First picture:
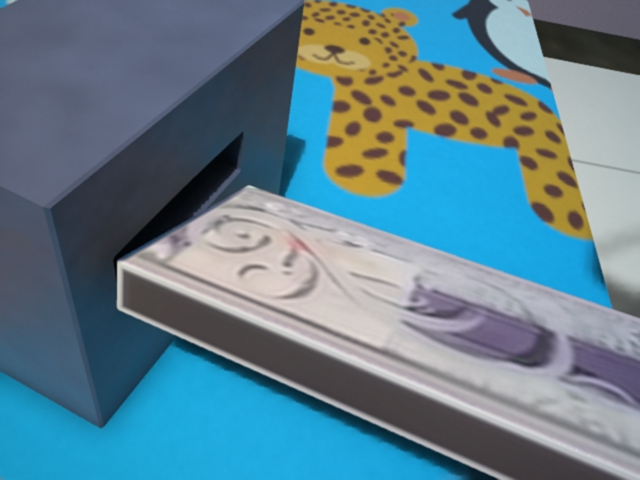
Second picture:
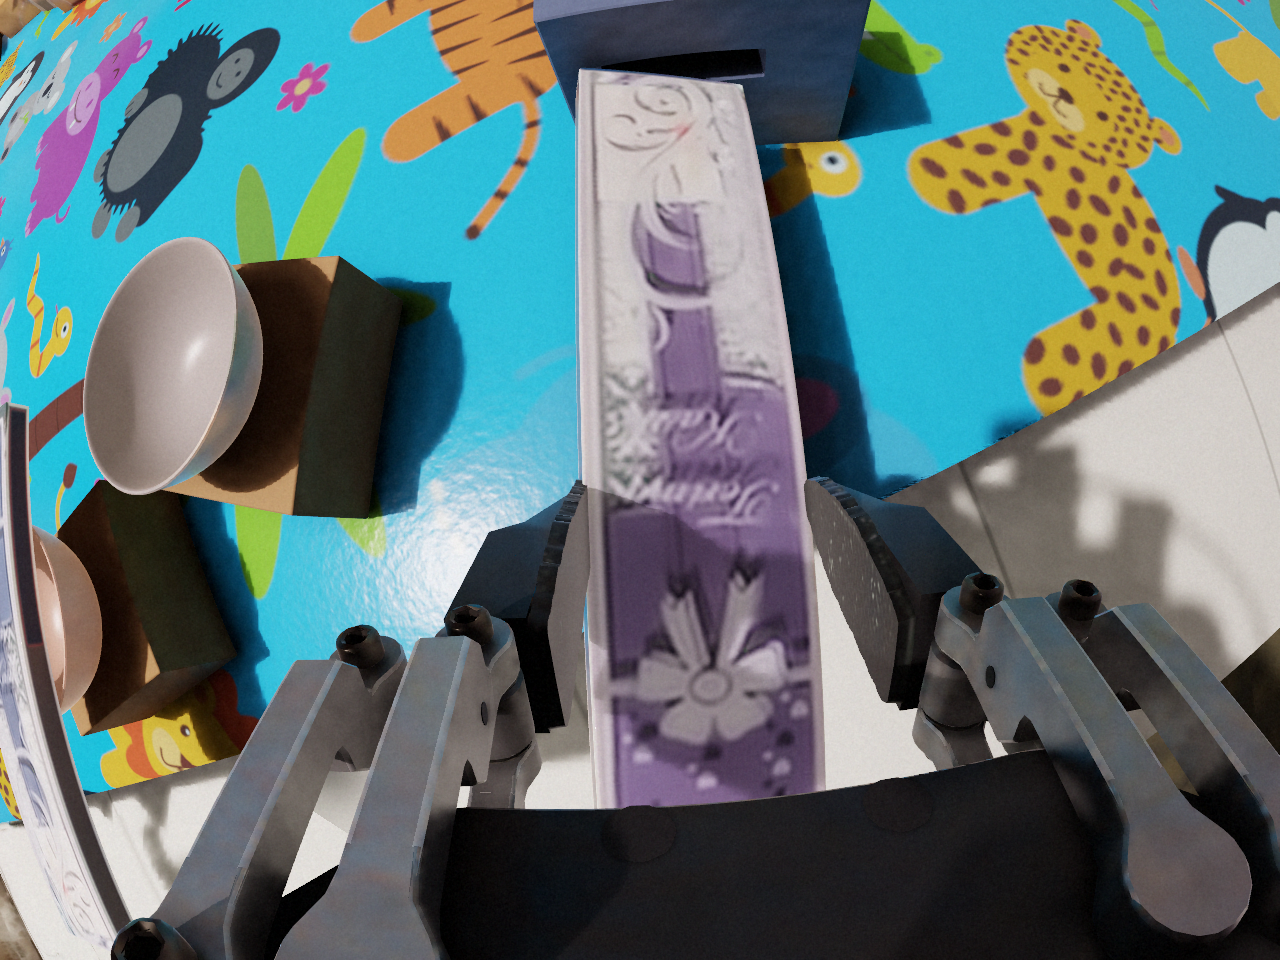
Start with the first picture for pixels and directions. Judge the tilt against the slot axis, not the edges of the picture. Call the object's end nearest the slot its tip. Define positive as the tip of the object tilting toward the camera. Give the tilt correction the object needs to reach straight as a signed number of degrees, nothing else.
6
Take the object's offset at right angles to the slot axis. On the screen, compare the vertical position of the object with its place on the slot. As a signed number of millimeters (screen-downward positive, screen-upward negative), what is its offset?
+6.0 mm
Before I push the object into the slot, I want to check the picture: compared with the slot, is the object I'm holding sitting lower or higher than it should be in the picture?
lower
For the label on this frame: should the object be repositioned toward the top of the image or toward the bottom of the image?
Top
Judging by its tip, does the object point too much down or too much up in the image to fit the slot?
down
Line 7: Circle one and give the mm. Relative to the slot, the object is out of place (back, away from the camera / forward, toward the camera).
Forward, toward the camera, 4.6 mm
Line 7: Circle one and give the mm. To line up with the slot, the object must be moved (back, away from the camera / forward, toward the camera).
Back, away from the camera, 4.6 mm
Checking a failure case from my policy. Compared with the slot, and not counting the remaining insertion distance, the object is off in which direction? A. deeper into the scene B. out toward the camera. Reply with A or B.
B
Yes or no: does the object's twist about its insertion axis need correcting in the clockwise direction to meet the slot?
No
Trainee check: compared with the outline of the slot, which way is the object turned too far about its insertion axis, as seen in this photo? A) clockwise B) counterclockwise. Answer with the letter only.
A
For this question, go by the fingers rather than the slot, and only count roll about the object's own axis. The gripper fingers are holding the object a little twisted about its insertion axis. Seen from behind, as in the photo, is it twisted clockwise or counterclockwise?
Clockwise
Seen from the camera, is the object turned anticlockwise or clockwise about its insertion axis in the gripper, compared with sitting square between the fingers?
Clockwise
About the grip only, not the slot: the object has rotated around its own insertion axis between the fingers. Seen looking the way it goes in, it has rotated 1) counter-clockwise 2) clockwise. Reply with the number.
2
